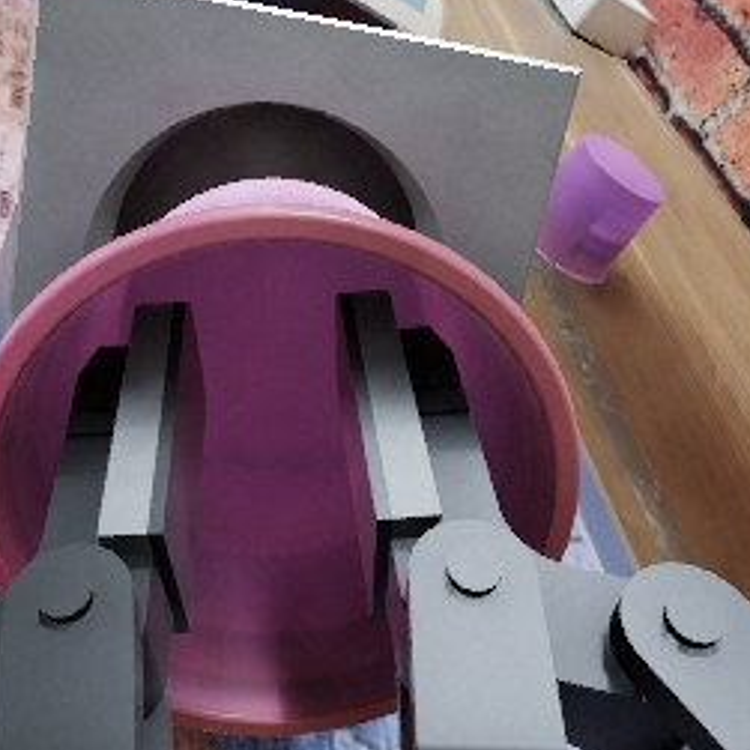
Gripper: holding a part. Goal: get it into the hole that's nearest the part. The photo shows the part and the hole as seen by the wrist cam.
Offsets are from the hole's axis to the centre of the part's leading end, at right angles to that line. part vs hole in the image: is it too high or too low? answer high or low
low
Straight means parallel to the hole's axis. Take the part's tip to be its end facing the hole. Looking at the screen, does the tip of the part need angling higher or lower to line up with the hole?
Lower
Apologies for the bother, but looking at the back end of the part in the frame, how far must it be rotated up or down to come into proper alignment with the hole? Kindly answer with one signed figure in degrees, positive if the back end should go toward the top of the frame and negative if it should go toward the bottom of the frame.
+7°
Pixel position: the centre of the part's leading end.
x=272, y=336
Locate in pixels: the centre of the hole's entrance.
x=266, y=293
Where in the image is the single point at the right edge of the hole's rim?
x=449, y=292
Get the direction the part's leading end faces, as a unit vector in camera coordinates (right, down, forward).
[-0.03, -0.39, 0.92]
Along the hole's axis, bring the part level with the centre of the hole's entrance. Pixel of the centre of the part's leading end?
x=272, y=328
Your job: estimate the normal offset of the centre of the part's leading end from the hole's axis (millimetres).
7 mm
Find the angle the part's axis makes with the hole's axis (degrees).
7°
